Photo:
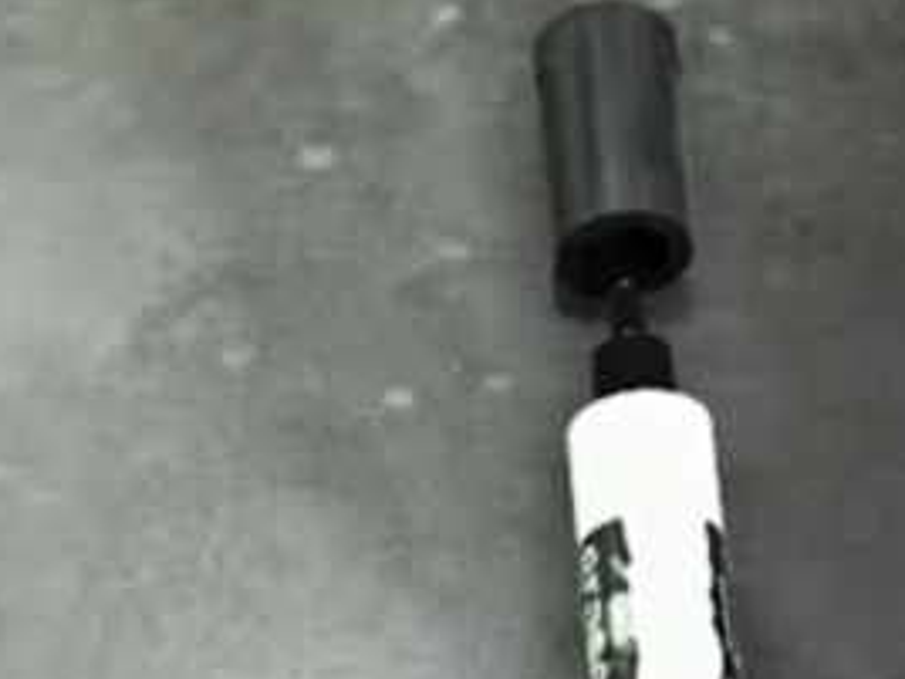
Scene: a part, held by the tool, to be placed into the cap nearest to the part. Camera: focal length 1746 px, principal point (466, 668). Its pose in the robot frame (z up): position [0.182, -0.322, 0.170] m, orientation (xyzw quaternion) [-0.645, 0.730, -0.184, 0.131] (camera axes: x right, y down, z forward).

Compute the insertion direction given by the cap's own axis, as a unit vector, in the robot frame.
[1.00, -0.09, 0.01]
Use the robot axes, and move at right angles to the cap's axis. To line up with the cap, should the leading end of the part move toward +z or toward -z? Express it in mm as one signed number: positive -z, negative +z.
-1.6
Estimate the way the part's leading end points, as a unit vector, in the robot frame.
[1.00, -0.09, 0.00]
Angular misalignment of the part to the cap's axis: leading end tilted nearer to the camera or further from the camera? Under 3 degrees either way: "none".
none
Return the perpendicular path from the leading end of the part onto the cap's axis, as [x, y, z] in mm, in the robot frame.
[0.0, -0.1, 1.6]
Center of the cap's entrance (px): (624, 256)
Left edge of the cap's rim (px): (578, 262)
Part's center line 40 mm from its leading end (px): (654, 581)
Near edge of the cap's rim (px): (621, 227)
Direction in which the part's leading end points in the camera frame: [-0.04, -0.90, 0.43]
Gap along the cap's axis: 2.2 mm
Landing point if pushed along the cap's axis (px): (621, 265)
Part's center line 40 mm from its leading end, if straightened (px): (653, 582)
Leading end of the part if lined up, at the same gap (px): (625, 271)
